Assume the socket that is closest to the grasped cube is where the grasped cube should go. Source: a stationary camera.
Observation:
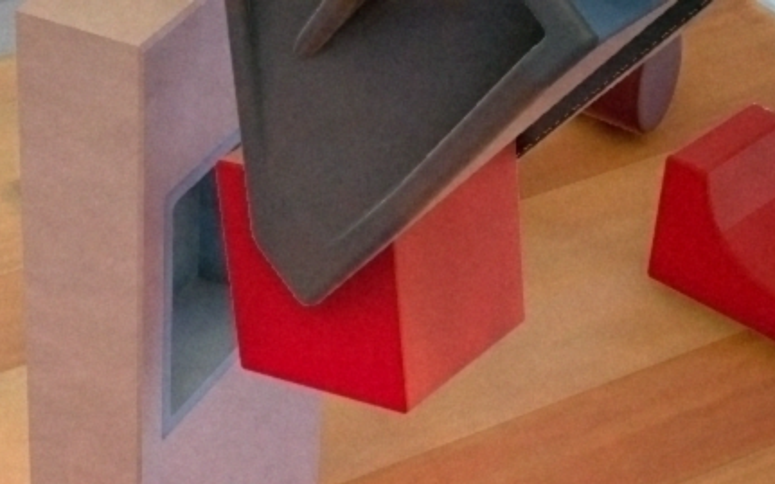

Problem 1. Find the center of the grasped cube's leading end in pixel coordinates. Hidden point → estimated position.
(291, 225)

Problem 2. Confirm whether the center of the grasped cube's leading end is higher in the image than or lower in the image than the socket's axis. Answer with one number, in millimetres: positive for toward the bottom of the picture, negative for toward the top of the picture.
-6.7

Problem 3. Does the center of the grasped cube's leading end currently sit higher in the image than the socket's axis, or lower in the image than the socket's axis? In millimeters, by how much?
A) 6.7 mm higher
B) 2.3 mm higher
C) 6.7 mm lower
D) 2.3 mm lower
A

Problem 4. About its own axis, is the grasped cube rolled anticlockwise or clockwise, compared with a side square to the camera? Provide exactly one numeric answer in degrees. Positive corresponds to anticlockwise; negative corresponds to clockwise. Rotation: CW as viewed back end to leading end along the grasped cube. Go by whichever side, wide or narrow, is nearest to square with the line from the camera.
31.6

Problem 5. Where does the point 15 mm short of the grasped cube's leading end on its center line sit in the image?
(380, 246)

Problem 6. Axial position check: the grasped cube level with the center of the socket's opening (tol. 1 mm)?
no

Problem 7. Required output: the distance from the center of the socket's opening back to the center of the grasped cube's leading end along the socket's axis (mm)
10.0 mm

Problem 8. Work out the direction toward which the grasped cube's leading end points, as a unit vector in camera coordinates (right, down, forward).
[-0.77, -0.23, 0.60]

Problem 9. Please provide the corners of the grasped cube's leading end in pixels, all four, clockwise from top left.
(212, 160), (343, 81), (361, 283), (238, 369)

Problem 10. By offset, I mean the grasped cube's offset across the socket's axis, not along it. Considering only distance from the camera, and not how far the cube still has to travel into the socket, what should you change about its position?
Move it farther from the camera

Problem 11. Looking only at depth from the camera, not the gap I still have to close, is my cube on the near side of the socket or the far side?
It's on the near side.

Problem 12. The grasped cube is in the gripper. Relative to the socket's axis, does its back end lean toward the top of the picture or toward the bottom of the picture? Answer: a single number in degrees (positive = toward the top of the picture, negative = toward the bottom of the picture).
3.2

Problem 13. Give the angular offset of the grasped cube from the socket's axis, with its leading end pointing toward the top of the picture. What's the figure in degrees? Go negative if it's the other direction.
-3.2

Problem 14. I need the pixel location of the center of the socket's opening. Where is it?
(230, 256)

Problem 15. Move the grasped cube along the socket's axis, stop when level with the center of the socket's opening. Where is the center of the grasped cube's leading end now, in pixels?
(226, 204)

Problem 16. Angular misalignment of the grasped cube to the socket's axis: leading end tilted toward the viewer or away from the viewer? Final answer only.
away

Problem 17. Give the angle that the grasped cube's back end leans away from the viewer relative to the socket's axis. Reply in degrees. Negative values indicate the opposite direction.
-14.6

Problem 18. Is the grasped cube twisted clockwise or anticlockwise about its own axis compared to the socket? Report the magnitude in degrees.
clockwise, 2.4 degrees

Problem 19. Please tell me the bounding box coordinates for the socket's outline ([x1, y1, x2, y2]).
[170, 94, 289, 419]

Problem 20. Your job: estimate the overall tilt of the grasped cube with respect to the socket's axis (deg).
15.0 degrees

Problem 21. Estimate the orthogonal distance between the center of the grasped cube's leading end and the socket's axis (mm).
9.6 mm
